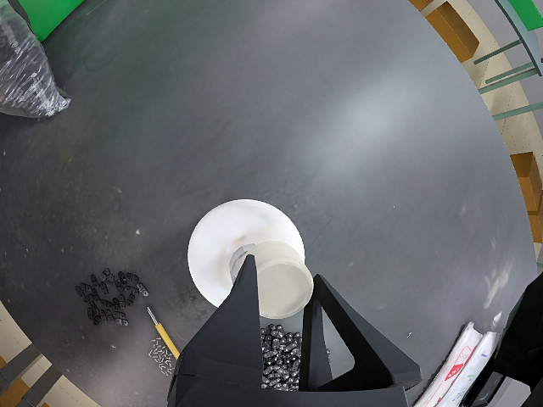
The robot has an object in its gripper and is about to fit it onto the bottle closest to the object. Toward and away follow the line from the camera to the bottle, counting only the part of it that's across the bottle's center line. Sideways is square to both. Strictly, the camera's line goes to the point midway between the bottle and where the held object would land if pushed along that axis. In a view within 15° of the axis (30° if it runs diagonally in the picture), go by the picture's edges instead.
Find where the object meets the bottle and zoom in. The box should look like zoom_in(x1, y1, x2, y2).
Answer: zoom_in(230, 210, 360, 340)
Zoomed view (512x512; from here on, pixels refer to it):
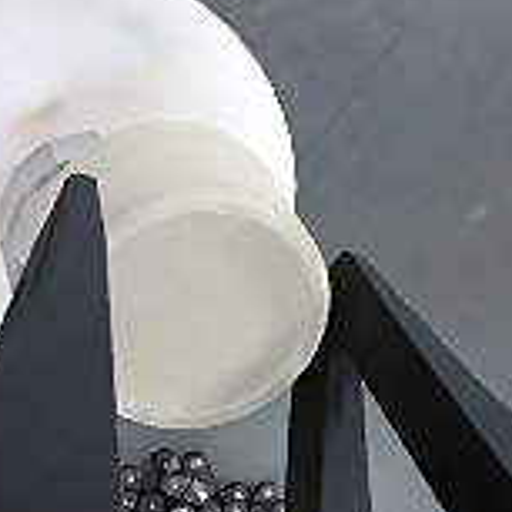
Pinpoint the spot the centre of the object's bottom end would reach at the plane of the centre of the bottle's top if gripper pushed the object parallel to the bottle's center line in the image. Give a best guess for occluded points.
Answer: [157, 232]
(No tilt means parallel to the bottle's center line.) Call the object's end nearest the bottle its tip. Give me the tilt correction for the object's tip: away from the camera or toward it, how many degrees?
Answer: Away from the camera, 6°
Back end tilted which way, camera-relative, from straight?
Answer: Away from the camera.
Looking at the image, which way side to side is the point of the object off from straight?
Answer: Right
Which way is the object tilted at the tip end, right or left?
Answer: Right
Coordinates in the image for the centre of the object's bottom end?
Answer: [165, 242]
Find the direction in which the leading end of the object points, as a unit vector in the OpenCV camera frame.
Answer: [-0.16, -0.14, 0.98]
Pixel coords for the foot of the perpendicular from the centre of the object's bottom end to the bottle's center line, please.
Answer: [109, 263]
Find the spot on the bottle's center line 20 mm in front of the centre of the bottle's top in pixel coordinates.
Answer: [124, 291]
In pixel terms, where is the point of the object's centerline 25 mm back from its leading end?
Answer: [196, 319]
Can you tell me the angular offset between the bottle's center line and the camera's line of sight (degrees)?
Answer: 18 degrees
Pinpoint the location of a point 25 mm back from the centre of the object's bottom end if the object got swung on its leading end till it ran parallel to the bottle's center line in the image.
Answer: [205, 294]
